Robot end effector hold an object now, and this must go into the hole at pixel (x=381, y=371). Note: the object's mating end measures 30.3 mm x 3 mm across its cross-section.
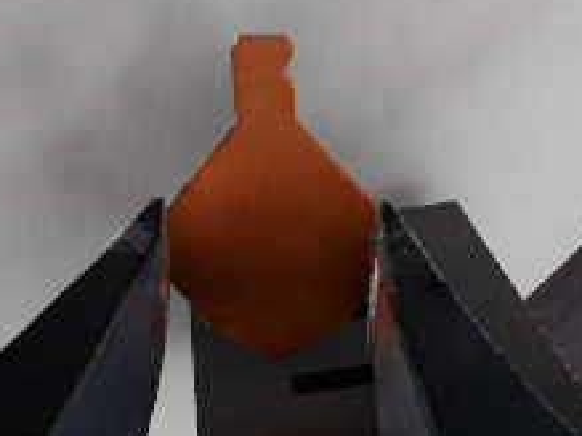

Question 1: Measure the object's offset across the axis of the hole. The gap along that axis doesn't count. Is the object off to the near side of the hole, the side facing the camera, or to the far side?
near
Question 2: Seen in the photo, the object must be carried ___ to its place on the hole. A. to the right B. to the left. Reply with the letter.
A
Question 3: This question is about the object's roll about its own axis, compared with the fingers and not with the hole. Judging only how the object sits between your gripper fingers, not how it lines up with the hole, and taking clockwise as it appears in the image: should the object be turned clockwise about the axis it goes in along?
Yes
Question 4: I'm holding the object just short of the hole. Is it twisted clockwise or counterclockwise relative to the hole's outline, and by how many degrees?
Clockwise, 8 degrees.
